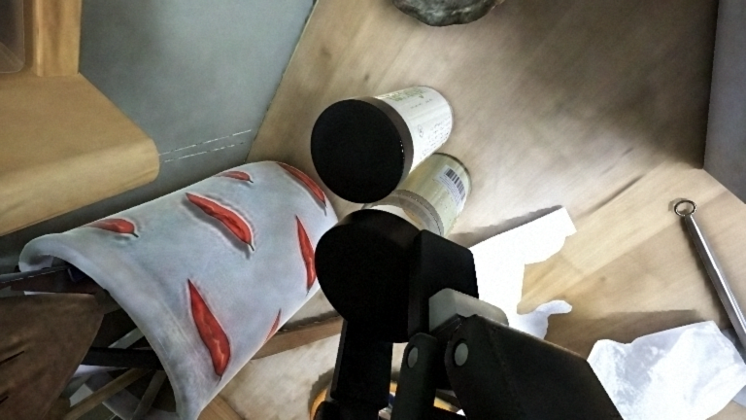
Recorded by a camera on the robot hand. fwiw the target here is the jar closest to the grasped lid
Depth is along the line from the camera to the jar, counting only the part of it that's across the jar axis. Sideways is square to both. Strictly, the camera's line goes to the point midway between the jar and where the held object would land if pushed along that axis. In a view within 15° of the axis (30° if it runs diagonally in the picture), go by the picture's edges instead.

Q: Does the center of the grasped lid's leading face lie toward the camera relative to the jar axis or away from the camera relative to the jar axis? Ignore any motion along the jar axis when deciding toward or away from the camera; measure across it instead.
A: toward
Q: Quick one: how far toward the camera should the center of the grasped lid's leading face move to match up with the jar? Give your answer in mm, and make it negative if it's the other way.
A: -19.8
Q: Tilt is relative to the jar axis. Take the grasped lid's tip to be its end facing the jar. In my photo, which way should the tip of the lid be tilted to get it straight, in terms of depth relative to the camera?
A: Away from the camera
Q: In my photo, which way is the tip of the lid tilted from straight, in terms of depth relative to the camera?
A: Toward the camera
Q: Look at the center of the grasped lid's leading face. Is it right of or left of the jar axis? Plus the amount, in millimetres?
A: 5.2 mm right
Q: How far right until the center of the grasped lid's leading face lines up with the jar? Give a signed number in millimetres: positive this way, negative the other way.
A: -5.2
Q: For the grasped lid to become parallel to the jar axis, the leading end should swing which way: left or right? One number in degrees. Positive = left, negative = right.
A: +3
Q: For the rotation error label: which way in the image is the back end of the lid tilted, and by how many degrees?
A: Left, 3°
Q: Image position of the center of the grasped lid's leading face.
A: [385, 268]
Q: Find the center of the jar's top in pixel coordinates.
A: [390, 243]
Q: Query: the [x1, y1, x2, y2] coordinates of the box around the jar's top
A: [352, 201, 433, 281]
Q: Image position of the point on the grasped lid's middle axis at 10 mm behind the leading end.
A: [372, 283]
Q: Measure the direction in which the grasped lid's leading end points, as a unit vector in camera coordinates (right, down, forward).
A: [0.51, -0.42, 0.75]
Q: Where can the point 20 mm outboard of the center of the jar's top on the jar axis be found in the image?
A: [375, 262]
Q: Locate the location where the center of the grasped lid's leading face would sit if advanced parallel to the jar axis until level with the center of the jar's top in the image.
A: [419, 224]
